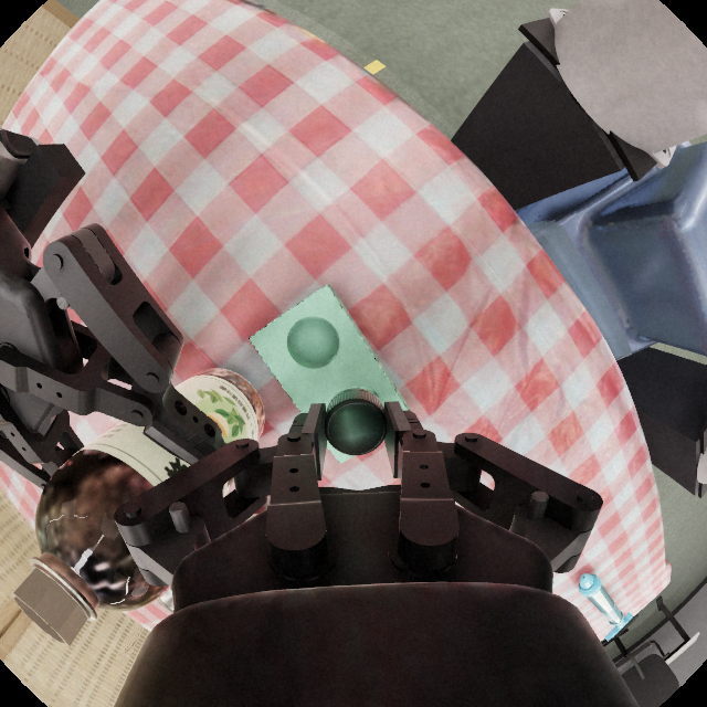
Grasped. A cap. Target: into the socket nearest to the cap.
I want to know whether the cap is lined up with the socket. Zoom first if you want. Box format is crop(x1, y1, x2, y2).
crop(270, 320, 430, 480)
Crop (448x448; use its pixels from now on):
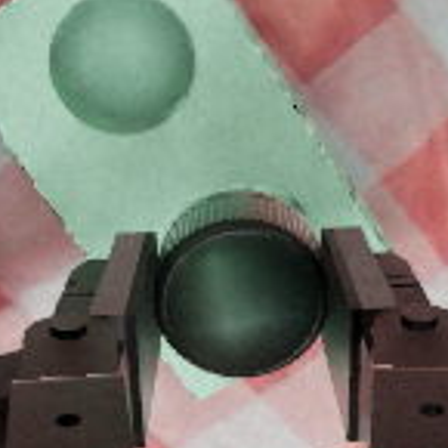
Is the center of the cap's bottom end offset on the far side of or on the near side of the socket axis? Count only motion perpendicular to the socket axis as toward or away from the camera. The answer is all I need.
Near side
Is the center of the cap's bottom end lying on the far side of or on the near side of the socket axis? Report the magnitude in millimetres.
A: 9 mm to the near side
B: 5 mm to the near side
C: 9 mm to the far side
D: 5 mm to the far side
A
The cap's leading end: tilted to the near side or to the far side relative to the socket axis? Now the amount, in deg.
Far side, 1°
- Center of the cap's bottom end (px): (240, 266)
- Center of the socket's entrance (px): (249, 250)
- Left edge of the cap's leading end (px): (158, 268)
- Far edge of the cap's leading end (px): (242, 338)
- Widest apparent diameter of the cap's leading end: 163 px
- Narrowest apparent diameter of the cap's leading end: 149 px
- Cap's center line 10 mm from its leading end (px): (241, 287)
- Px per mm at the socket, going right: 4.6
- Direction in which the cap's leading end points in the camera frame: [-0.01, -0.19, 0.98]
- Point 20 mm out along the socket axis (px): (251, 289)
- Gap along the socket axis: 30 mm
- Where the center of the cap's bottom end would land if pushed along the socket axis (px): (239, 210)
